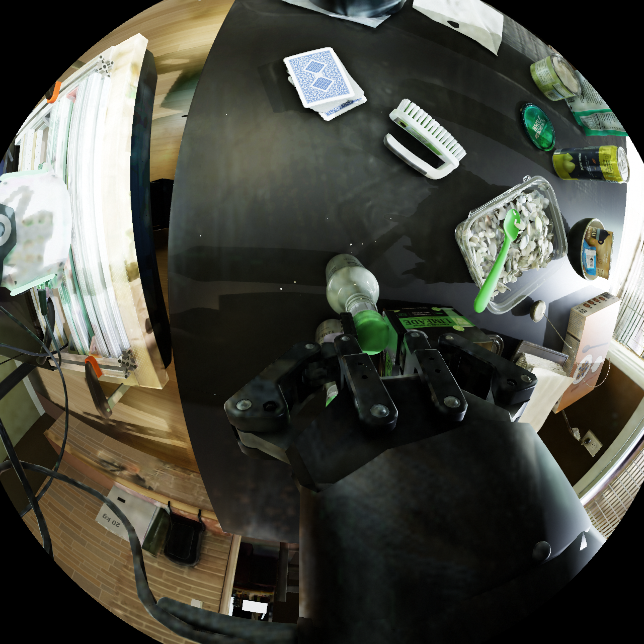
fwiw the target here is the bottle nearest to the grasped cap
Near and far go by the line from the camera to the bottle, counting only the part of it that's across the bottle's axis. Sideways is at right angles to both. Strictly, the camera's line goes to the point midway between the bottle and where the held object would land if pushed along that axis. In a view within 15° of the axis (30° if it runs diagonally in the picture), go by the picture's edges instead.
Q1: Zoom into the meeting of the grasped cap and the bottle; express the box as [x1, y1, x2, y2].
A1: [310, 290, 410, 390]
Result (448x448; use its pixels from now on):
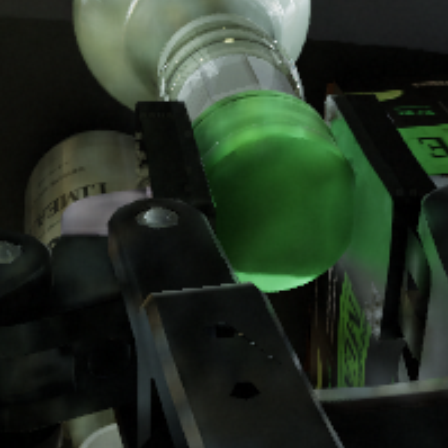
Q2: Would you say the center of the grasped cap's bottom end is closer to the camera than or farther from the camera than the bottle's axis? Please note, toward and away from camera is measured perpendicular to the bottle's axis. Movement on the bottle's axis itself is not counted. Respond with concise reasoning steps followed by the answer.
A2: Leading end at (255, 164), bottle at (248, 144)
Gap along the axis ≈ 1.8 mm
Pushed straight on, it lands at (253, 159)
Its miss has a component of 16.1 px farther from the camera
Scale that way ≈ 5.77 px/mm
Offset = 16.1 / 5.77 = 2.8 mm
Answer: Farther
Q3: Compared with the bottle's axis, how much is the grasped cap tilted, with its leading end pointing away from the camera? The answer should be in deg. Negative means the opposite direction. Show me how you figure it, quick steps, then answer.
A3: If it were straight, the grasped cap would be seen about 28° from end-on
It's seen about 27° from end-on
Its rear end leans 28 - 27 = 1° closer to the camera, so its leading end points farther from the camera
Answer: +1
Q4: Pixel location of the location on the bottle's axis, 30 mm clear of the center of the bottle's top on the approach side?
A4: (287, 239)
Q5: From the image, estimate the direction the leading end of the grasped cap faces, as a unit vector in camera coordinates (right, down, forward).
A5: [-0.01, -0.41, 0.91]
